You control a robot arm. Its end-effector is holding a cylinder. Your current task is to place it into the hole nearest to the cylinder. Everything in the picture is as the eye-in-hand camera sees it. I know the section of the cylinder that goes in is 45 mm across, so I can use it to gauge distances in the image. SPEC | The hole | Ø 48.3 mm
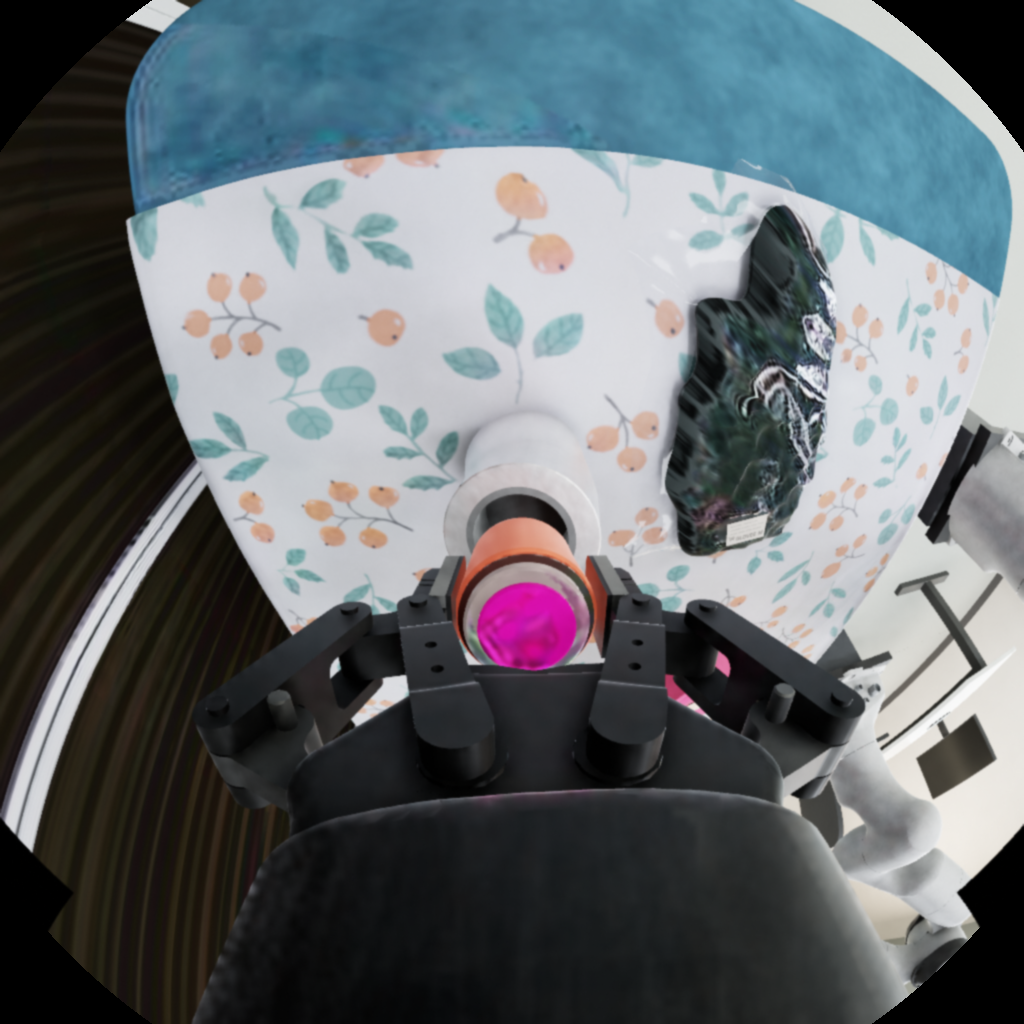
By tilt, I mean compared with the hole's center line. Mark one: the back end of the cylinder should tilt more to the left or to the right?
left
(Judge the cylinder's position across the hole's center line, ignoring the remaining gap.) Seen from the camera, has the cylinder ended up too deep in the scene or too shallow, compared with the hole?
Too shallow
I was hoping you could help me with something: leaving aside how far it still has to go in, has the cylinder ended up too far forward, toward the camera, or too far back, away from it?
forward
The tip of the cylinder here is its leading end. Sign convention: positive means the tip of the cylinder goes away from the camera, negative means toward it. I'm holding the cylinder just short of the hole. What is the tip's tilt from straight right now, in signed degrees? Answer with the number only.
15.3
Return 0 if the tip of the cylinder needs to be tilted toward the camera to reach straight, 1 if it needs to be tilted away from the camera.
0
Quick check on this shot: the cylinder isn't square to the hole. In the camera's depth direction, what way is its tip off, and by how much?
Away from the camera, 15.3°
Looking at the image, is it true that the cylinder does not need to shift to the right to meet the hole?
Yes
